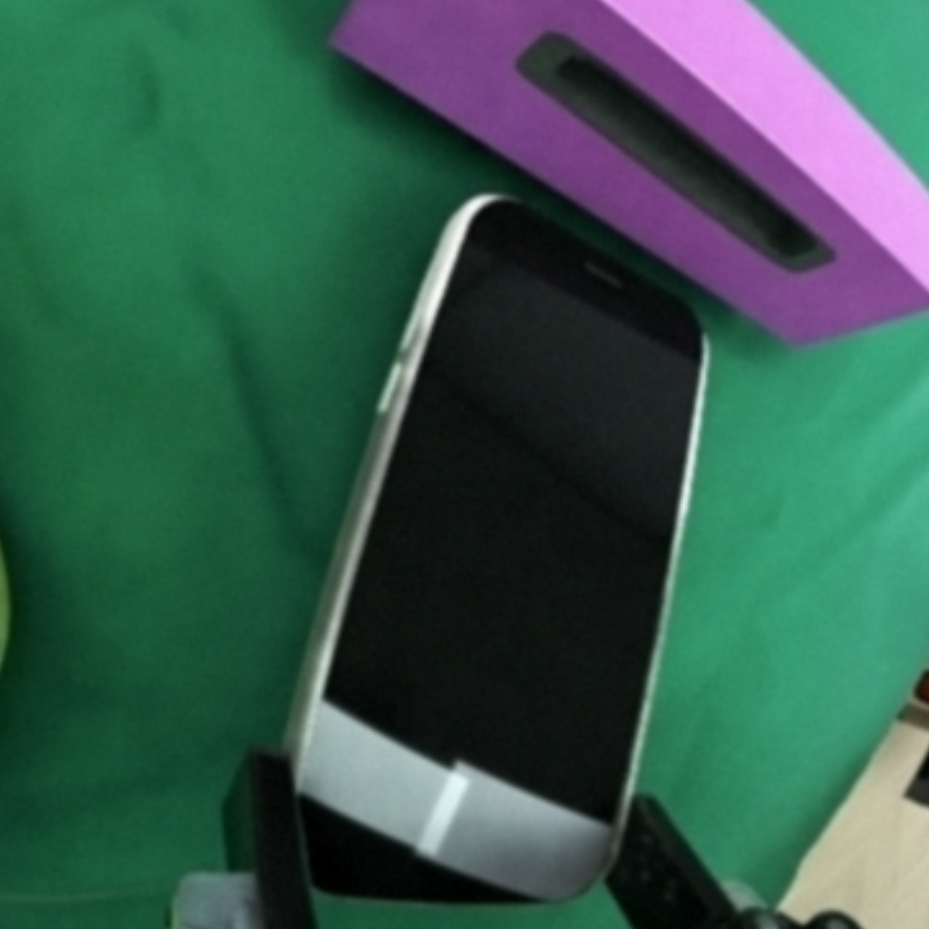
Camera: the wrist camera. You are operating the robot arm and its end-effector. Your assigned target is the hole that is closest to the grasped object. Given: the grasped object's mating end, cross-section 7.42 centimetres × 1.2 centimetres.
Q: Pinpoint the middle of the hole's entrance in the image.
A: [694, 171]
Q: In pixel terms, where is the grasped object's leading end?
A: [596, 257]
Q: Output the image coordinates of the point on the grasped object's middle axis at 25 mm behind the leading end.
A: [572, 348]
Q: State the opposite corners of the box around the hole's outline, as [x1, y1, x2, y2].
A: [547, 58, 813, 258]
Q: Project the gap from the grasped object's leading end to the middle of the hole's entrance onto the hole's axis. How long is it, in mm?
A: 9.8 mm
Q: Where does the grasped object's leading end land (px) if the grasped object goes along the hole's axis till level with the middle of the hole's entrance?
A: [604, 224]
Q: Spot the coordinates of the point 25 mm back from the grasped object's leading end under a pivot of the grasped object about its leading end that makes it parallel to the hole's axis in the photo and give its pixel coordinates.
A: [573, 349]
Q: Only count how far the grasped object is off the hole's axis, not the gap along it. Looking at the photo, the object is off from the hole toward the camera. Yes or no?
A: No
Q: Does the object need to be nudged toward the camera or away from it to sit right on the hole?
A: Toward it
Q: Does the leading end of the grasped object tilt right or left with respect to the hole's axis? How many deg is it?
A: 0°
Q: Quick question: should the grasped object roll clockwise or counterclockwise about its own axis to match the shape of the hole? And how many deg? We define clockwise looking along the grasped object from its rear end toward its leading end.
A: 1° clockwise
